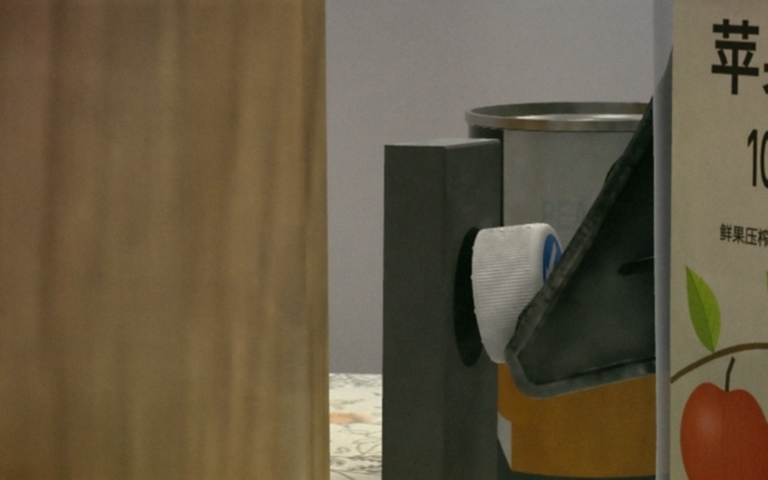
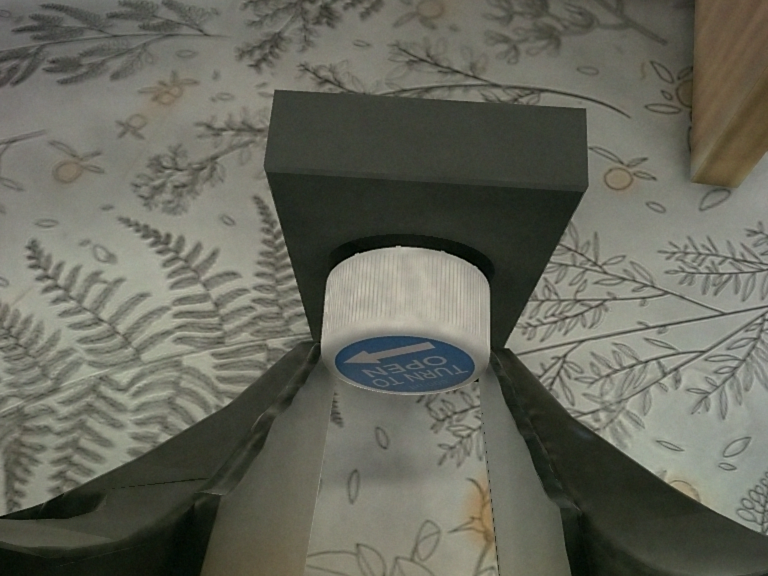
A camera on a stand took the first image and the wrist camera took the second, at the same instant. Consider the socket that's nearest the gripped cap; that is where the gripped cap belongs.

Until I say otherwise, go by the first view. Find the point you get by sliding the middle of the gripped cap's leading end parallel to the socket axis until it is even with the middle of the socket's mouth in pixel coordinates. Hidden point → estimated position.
(471, 295)
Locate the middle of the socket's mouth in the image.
(472, 296)
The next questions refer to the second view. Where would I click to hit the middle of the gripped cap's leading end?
(407, 289)
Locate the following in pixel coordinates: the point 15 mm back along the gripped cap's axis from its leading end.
(404, 363)
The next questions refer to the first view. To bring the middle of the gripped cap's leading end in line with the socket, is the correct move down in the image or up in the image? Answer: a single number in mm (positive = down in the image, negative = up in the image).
0.3
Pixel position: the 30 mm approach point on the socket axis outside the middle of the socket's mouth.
(603, 301)
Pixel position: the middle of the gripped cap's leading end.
(489, 296)
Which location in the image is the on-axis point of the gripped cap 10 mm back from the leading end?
(532, 291)
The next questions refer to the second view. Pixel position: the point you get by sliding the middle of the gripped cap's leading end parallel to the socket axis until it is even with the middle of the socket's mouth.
(408, 269)
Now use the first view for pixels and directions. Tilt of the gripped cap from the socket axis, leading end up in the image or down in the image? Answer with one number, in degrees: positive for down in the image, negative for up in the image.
8
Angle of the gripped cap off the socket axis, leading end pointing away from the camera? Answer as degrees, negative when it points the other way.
0
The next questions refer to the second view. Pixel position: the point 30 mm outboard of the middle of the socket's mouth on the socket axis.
(400, 429)
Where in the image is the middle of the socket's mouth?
(410, 270)
